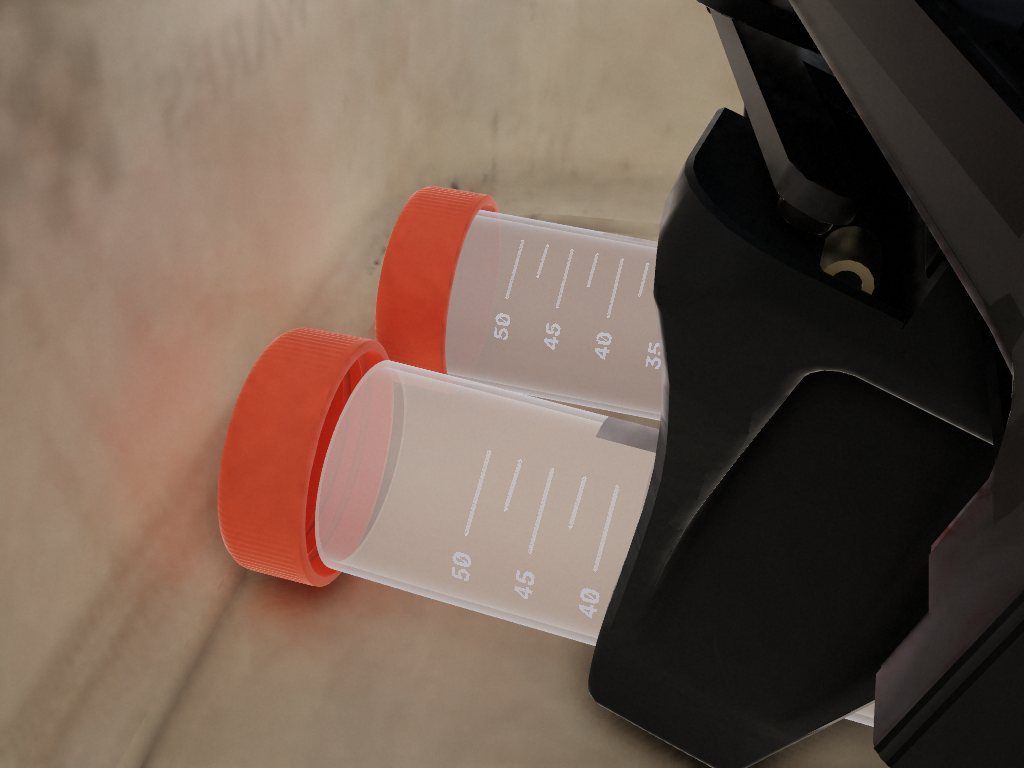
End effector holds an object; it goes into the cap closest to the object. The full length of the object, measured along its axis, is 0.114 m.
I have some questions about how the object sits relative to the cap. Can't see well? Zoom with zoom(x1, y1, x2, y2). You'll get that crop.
zoom(290, 280, 750, 740)
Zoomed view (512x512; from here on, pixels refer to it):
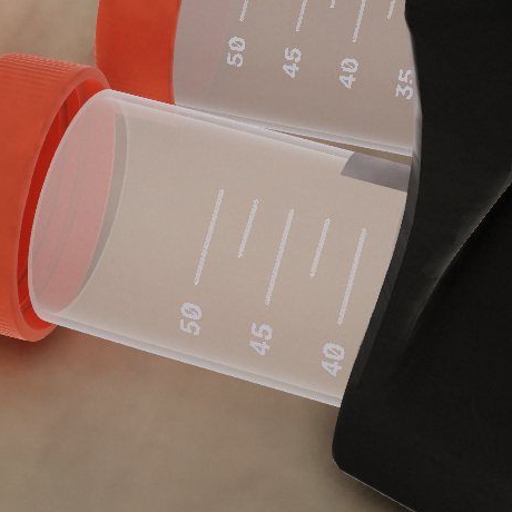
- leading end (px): (82, 205)
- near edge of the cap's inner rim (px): (26, 195)
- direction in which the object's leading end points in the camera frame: [-0.94, -0.24, 0.23]
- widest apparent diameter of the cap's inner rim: 257 px
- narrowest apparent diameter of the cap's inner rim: 77 px

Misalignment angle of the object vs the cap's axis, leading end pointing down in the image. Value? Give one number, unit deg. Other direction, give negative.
-3

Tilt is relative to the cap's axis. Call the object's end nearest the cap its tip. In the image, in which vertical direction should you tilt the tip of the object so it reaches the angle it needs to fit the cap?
Down
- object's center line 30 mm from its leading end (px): (312, 268)

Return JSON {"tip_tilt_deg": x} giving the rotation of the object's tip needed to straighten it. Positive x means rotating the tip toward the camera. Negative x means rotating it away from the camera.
{"tip_tilt_deg": 3}

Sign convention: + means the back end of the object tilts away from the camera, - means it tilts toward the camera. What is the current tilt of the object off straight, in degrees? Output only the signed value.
-3
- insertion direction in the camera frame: [-0.96, -0.19, 0.18]
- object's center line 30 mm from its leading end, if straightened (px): (316, 256)
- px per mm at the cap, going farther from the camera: 2.4
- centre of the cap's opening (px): (68, 204)

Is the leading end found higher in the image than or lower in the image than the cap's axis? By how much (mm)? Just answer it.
0 mm

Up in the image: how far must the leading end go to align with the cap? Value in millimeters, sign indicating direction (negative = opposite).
0
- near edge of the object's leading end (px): (39, 195)
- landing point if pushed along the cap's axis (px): (69, 202)
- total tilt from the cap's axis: 4°
